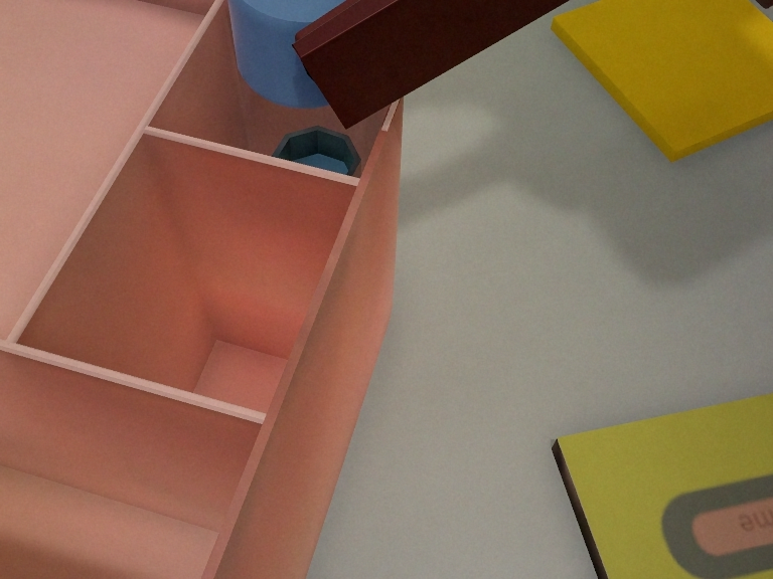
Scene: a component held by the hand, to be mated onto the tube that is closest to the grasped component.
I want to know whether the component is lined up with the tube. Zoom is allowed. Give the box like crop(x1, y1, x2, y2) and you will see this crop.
crop(180, 0, 510, 330)
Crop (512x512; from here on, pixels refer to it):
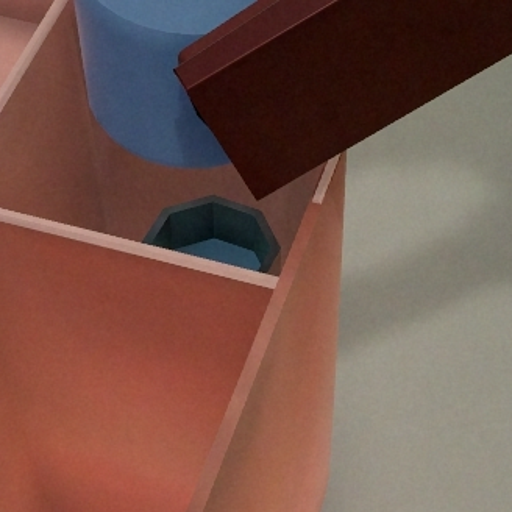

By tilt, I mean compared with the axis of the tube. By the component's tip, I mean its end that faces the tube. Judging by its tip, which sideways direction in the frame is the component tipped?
Left

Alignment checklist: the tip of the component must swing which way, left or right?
right

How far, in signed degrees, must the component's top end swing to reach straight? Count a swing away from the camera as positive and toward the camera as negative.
-2.2°

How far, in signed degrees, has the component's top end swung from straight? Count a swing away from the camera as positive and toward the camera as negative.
+2.2°

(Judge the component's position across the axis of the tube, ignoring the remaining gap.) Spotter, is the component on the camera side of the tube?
Yes

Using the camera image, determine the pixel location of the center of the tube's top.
(210,246)

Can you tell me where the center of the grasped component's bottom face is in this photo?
(189,103)

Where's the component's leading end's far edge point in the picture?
(186,39)

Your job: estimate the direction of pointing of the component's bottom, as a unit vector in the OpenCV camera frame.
[-0.09, 0.56, 0.82]

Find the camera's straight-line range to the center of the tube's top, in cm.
19.7 cm

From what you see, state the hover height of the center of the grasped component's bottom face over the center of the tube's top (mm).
29

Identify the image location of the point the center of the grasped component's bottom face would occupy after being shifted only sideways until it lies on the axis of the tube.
(202,99)

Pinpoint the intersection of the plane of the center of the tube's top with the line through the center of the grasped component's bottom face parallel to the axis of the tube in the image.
(199,250)

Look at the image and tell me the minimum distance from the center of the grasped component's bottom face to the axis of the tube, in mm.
2
